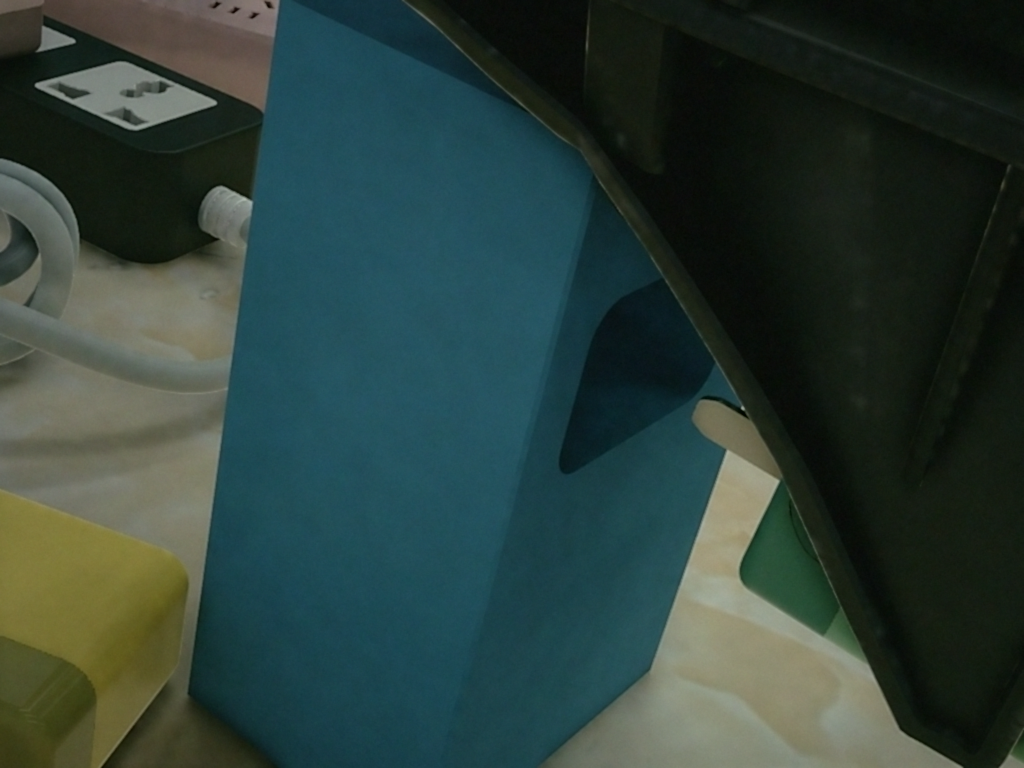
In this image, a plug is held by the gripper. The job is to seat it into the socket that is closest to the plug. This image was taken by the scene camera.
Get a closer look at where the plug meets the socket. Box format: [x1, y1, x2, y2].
[450, 150, 950, 650]
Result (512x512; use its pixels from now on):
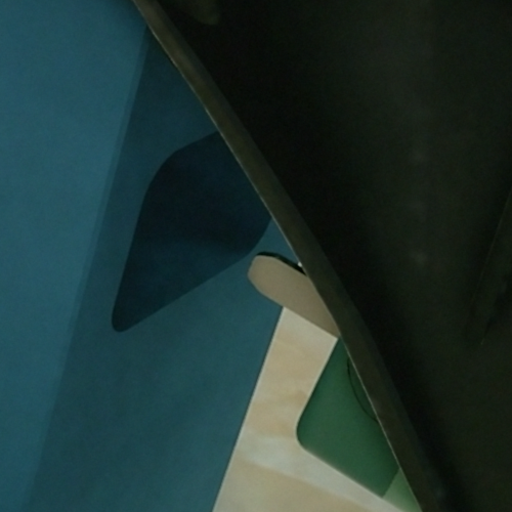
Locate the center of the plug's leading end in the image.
(273, 241)
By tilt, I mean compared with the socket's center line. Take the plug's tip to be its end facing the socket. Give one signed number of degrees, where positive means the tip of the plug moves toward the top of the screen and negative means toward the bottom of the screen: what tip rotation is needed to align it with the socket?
-2
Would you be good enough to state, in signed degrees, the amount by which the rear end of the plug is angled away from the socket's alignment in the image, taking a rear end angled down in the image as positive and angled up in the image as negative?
+2°
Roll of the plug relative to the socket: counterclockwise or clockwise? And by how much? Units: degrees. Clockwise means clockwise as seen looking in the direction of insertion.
6 degrees counterclockwise
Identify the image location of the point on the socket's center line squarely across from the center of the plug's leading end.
(274, 241)
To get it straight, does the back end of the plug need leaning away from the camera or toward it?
Toward the camera
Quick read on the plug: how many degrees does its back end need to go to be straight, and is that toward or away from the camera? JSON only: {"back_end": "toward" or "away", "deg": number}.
{"back_end": "toward", "deg": 8}
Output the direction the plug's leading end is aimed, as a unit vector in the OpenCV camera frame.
[-0.81, -0.50, 0.30]
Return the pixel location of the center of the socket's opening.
(214, 208)
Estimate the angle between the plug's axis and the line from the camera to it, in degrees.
79
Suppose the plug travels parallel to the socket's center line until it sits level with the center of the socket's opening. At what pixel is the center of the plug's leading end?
(213, 209)
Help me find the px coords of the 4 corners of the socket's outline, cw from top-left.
(153, 161), (316, 83), (262, 246), (103, 344)
